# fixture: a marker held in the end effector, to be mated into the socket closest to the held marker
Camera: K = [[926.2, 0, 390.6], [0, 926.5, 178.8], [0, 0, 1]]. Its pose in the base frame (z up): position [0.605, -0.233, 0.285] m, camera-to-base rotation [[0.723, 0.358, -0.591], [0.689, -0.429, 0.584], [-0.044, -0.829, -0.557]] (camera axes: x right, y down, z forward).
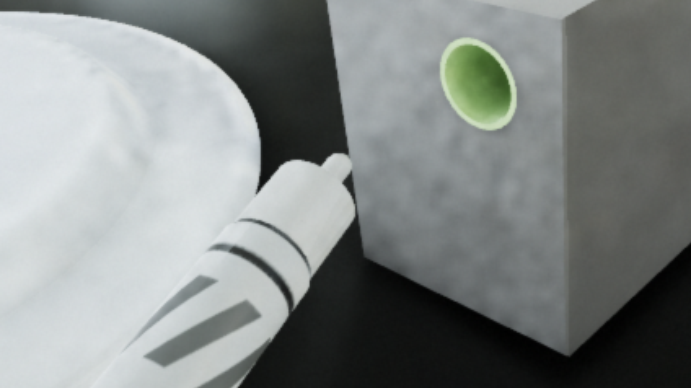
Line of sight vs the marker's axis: 52°
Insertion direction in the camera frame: [0.69, -0.43, 0.58]

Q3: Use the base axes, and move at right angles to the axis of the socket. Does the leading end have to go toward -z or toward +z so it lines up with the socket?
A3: -z
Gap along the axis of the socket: 27.6 mm
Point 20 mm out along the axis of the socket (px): (382, 140)

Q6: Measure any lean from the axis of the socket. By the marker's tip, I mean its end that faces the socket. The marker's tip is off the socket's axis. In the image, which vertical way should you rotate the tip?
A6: Down
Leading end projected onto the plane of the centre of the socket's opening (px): (482, 78)

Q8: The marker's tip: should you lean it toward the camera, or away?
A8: toward

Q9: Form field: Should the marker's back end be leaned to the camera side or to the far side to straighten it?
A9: The back end should be leaned 6° to the far side.

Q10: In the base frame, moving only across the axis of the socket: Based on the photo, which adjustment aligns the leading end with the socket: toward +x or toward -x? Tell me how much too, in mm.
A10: -x, 1.0 mm
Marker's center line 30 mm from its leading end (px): (209, 333)
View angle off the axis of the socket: 47°

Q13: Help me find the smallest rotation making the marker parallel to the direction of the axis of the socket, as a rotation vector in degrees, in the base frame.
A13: [-10, 0, -15]

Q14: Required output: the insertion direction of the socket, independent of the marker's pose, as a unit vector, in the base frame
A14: [0.00, 1.00, 0.00]

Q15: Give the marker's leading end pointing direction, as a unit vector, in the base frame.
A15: [-0.26, 0.95, 0.17]

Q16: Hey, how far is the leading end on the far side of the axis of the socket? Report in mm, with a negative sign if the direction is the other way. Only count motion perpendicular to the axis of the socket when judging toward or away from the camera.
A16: -1.6

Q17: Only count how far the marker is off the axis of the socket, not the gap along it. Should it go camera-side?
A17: No.
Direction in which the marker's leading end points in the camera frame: [0.46, -0.64, 0.62]
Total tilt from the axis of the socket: 18°
